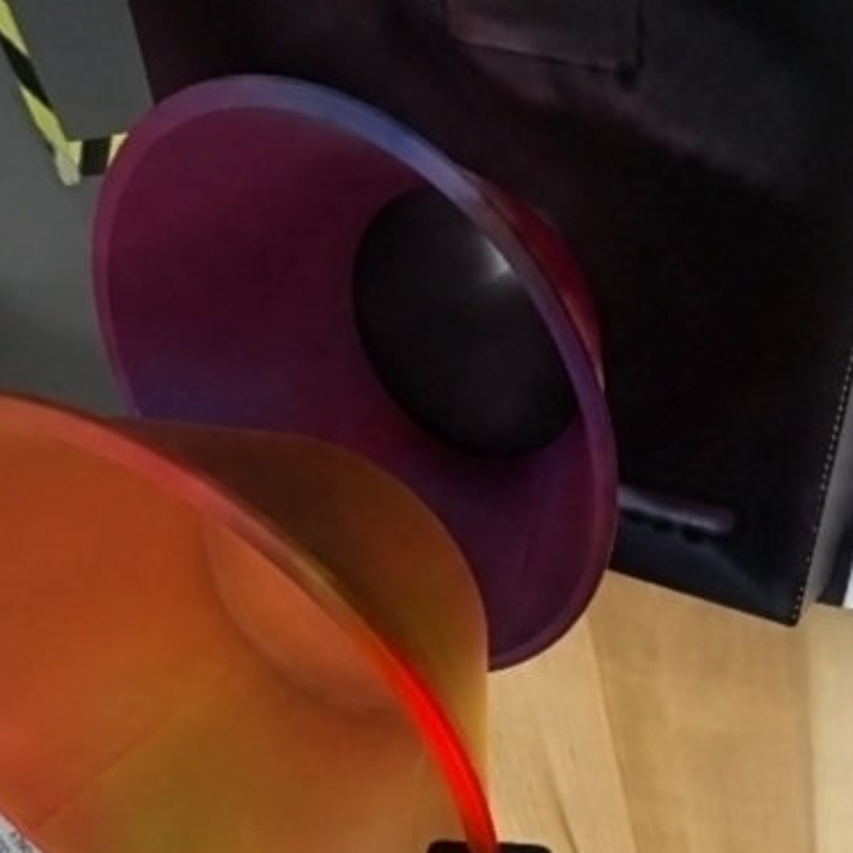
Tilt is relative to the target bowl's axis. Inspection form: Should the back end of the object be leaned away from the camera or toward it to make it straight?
The back end should be leaned 4.8° away from the camera.

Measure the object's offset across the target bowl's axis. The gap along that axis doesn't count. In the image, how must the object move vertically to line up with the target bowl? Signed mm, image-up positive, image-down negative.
+21.6 mm

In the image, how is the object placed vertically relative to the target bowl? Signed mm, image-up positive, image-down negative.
-21.6 mm
